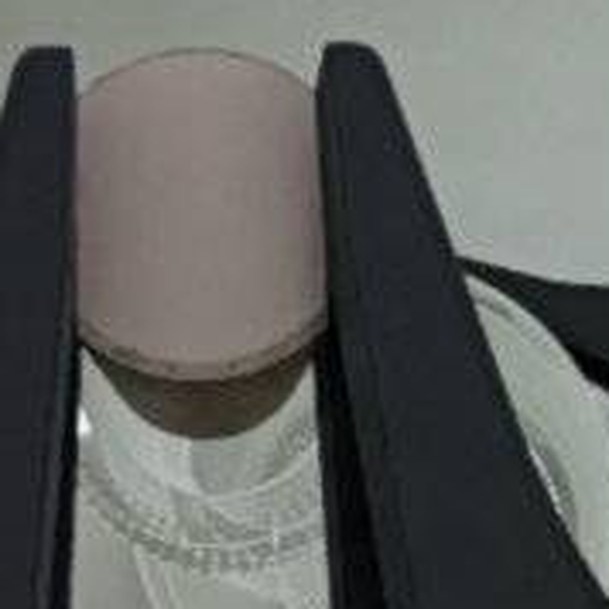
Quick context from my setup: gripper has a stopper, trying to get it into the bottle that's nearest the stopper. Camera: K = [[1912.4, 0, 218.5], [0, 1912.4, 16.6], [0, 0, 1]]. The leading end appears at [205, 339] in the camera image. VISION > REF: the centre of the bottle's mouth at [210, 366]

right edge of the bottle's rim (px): [346, 363]

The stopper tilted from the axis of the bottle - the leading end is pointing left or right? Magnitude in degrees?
left, 9°

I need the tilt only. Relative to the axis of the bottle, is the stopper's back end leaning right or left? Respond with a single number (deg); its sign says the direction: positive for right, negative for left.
+9
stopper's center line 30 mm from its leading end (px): [198, 219]
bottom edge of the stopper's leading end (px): [205, 444]

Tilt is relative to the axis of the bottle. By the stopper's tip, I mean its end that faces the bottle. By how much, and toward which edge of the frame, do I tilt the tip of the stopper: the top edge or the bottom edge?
7° toward the top edge
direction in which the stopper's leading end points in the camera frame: [0.01, 0.42, 0.91]

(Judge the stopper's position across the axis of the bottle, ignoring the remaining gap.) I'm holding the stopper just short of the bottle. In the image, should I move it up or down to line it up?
down
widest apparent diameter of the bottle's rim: 274 px
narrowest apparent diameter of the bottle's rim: 265 px
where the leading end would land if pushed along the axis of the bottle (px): [210, 343]
